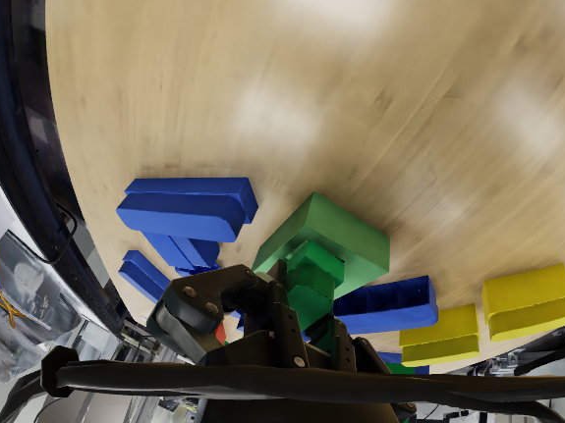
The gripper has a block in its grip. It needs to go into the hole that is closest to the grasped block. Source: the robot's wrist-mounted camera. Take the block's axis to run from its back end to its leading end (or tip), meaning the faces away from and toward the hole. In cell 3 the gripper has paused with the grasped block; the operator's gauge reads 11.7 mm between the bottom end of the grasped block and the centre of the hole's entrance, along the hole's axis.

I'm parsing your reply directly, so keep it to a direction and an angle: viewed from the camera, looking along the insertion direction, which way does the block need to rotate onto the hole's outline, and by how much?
counterclockwise 2.3°
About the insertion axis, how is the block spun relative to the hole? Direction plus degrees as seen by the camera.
CW 2.3°
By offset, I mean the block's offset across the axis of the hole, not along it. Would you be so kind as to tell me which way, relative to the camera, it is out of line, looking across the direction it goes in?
Toward the camera
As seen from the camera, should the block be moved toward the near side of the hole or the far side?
far
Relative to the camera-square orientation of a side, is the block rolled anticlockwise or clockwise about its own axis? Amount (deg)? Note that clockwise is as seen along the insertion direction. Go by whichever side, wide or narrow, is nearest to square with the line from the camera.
26.6 degrees clockwise
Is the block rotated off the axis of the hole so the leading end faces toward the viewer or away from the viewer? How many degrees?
19.1 degrees away
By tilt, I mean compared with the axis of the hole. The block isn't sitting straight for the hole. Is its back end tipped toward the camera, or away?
Toward
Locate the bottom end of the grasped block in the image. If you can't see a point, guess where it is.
(299, 277)
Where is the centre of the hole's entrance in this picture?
(302, 268)
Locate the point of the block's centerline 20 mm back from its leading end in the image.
(295, 296)
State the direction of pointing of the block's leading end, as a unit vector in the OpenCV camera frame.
[0.15, -0.38, 0.92]
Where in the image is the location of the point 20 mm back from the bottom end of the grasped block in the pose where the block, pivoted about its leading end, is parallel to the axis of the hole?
(293, 301)
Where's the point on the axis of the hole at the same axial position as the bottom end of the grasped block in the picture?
(298, 281)
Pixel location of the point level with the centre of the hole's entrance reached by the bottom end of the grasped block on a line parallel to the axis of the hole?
(303, 264)
